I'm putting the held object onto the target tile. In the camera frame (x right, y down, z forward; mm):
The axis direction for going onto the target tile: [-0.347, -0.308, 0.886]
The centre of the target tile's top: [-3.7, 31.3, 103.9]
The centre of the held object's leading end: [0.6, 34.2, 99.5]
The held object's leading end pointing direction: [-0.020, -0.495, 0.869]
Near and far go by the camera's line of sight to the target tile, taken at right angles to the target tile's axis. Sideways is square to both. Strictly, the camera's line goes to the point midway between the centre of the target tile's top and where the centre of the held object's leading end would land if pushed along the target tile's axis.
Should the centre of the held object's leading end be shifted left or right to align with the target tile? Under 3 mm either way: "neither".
neither
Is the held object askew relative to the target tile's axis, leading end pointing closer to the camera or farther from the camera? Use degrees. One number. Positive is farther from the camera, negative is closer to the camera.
-2
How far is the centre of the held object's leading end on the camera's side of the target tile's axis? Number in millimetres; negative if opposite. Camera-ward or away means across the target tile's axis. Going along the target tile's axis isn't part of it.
-2.1
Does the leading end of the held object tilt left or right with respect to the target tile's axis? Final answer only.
Right
